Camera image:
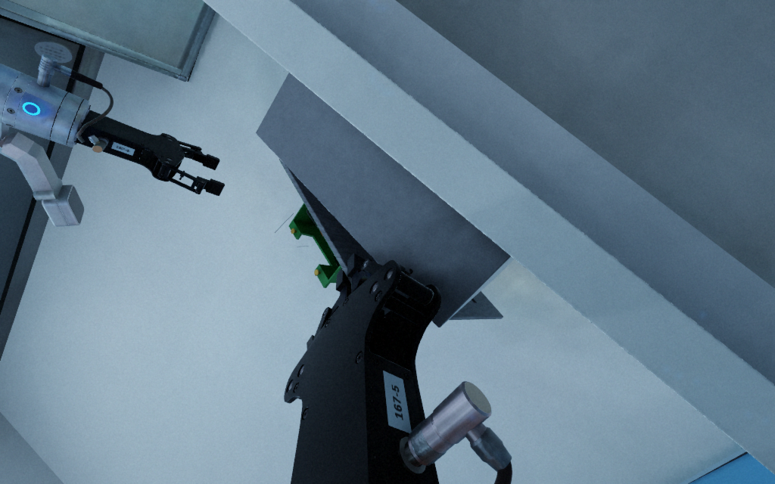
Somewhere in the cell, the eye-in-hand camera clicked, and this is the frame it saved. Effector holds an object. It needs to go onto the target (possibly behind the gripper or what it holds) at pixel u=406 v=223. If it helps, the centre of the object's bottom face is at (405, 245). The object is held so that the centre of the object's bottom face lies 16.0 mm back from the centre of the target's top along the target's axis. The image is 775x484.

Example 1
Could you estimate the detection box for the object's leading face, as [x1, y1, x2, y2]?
[280, 155, 503, 317]
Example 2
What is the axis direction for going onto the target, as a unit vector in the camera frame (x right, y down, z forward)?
[0.60, -0.74, -0.31]
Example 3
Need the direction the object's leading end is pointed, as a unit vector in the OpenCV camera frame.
[0.61, -0.72, -0.31]
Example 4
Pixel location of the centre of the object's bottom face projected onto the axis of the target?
(396, 235)
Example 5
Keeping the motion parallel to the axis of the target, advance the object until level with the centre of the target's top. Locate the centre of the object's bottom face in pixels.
(415, 233)
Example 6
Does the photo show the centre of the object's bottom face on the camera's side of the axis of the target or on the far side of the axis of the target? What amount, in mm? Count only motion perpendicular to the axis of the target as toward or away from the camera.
Hard to tell from this view: probably between 21.0 mm to the camera's side and 2.0 mm to the camera's side. I'd look again from closer, or from another side.
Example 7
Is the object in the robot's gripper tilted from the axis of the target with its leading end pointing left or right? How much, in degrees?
Right, 1°
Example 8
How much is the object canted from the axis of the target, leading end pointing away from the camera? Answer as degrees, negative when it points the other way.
0
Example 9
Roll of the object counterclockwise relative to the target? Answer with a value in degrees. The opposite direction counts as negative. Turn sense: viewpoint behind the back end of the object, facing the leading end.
17
